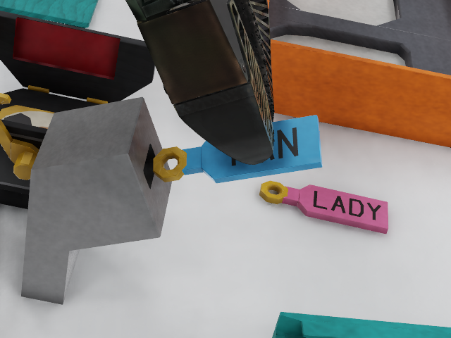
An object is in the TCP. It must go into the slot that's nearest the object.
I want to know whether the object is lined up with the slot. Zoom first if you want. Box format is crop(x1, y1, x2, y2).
crop(110, 80, 240, 210)
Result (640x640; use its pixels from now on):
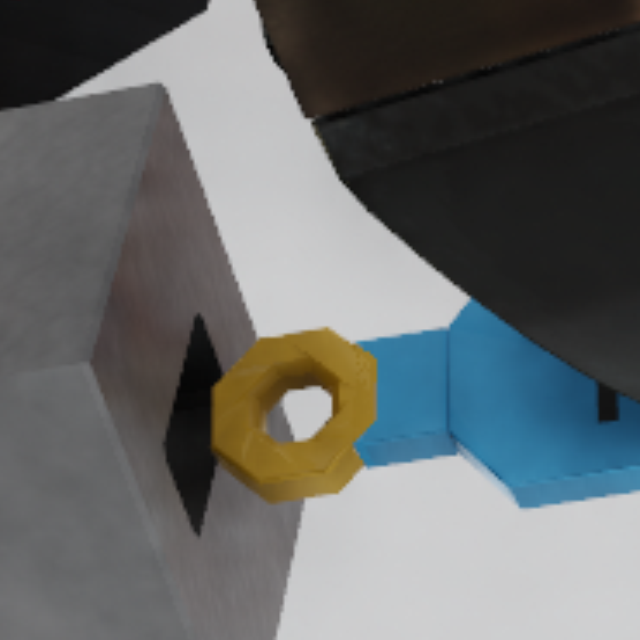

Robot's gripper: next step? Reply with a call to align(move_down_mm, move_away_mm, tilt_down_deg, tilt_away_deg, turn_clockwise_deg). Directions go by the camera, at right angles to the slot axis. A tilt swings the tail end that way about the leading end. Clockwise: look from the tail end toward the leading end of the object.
align(-0.7, 0.0, 0, 0, 22)
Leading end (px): [217, 428]
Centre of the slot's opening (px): [198, 423]
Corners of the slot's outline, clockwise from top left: [197, 305], [232, 397], [198, 543], [161, 449]
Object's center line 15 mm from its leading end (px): [393, 399]
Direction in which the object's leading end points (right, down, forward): [-0.97, 0.15, 0.21]
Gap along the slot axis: 1.5 mm
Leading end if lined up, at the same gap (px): [215, 420]
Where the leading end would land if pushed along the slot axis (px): [199, 430]
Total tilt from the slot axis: 0.6°
